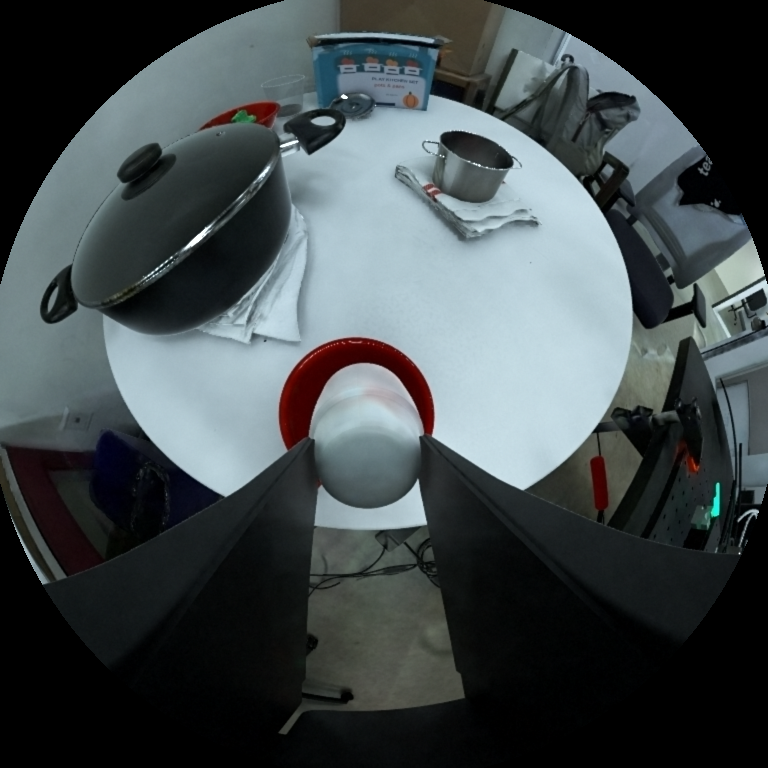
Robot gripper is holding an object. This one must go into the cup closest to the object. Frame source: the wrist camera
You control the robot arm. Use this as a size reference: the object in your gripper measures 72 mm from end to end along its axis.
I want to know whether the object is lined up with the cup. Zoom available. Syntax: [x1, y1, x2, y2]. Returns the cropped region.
[190, 250, 480, 540]
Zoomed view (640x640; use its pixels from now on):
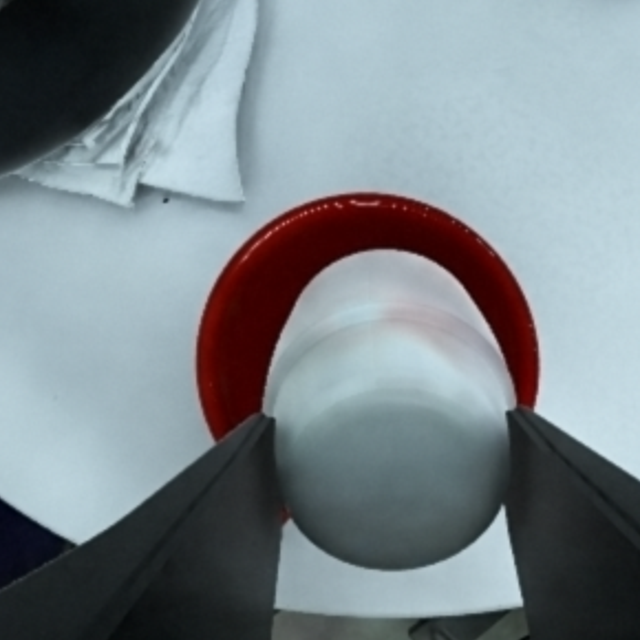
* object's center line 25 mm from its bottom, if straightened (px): [384, 328]
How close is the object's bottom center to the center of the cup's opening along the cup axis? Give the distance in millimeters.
Unclear when looking along the axis: roughly 10 to 26 mm. A side view would help.
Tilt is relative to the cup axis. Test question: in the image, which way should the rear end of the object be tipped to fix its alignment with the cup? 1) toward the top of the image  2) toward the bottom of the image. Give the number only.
1
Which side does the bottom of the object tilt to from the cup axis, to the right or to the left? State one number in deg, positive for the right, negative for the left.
-1.5
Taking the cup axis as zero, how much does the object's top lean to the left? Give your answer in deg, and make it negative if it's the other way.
-1.5
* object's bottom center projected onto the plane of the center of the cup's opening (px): [384, 353]
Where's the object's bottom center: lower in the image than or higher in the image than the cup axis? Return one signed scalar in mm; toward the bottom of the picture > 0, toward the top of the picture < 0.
-1.3
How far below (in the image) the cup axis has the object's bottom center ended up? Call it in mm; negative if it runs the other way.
-1.3
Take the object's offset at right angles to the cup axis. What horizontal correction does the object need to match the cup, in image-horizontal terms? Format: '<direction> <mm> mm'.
left 4.2 mm
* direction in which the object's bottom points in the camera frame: [-0.09, -0.25, 0.96]
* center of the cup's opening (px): [367, 358]
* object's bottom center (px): [384, 345]
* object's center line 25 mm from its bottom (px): [387, 388]
